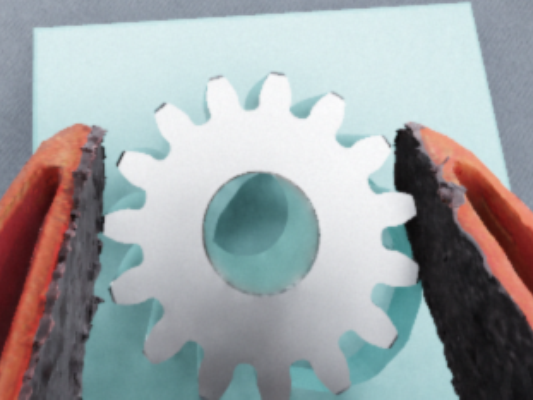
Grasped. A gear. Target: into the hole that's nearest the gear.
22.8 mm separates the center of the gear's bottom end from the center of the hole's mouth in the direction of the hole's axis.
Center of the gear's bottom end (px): (244, 209)
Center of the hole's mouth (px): (315, 268)
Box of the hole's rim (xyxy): [209, 158, 421, 390]
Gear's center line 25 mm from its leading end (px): (260, 231)
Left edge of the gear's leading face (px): (121, 208)
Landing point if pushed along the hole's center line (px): (232, 204)
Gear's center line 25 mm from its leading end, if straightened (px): (264, 216)
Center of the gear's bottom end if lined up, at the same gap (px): (345, 287)
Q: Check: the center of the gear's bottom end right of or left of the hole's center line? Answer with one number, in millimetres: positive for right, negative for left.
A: -16.4
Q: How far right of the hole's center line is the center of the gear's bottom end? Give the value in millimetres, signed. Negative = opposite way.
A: -16.4
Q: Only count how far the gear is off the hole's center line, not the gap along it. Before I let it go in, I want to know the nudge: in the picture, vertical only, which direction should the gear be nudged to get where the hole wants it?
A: Down
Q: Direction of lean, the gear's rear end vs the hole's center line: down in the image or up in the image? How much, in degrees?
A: Down, 4 deg
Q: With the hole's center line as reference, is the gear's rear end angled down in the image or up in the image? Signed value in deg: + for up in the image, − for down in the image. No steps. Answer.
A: -4
